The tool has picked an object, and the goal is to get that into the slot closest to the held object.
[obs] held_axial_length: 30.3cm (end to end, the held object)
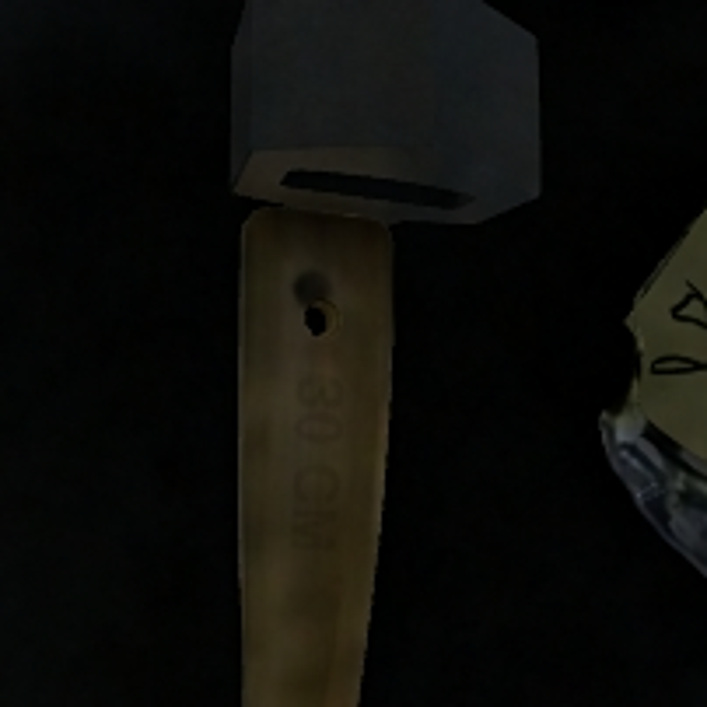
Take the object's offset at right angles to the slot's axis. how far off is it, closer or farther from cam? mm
farther, 15.7 mm
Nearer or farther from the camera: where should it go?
nearer
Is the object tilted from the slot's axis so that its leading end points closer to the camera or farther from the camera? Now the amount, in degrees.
1° closer
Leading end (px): (316, 213)
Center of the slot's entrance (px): (378, 189)
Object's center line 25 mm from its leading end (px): (313, 351)
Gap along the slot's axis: 1.0 mm
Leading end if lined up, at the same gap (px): (378, 194)
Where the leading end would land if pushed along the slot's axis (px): (316, 208)
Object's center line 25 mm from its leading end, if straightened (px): (312, 351)
